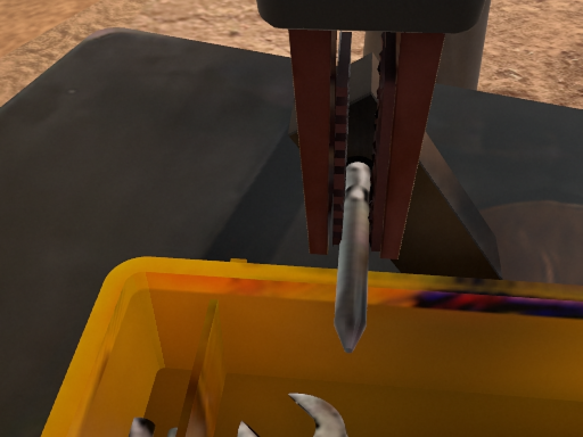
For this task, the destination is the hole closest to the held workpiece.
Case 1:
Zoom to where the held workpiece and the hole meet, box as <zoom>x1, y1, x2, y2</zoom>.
<zoom>240, 70, 450, 280</zoom>
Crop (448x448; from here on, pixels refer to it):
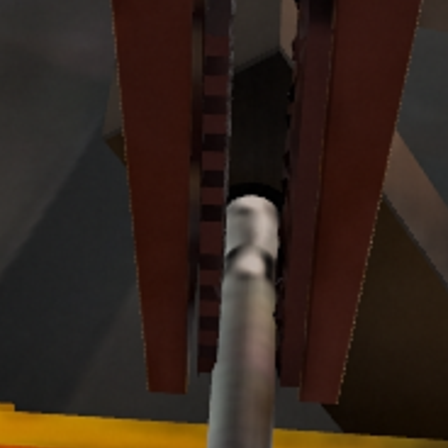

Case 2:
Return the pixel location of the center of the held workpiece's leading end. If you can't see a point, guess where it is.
(251, 215)

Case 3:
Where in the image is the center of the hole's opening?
(250, 215)

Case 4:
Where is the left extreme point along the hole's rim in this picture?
(207, 214)

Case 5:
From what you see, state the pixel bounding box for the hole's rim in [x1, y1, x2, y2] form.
[208, 182, 292, 247]

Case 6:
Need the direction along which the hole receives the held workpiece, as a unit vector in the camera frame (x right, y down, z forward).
[0.10, -0.68, 0.73]

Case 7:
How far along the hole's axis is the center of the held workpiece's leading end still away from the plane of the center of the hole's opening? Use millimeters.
5 mm

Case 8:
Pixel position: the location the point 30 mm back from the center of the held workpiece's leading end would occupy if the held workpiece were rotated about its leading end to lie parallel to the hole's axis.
(243, 406)

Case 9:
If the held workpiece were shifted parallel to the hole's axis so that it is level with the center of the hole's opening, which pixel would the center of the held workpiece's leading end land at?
(252, 187)

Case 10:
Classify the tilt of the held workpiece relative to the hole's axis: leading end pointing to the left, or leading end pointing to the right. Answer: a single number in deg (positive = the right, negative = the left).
0

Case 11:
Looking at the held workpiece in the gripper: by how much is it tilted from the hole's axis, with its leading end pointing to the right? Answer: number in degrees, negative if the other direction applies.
0

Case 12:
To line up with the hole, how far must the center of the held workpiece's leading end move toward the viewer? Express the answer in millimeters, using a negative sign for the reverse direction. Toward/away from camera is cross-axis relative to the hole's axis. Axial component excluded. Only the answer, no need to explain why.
-4
